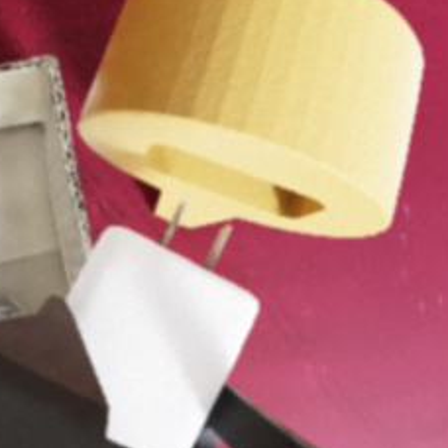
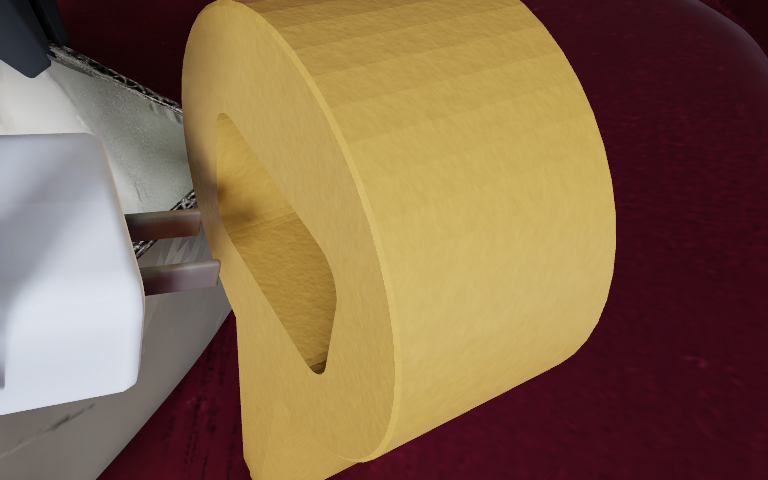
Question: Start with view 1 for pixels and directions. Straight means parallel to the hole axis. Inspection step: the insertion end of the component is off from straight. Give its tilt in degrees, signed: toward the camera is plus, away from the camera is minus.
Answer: -9°

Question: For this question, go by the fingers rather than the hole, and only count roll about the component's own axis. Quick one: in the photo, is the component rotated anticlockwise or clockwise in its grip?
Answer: It's rotated anticlockwise in its grip.

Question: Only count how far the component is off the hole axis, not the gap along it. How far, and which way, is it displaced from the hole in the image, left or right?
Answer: 3.7 mm left

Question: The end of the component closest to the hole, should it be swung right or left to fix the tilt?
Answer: It should be swung left.

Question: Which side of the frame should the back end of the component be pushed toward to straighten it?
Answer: Right

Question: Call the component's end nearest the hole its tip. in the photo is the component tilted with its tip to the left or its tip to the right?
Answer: right
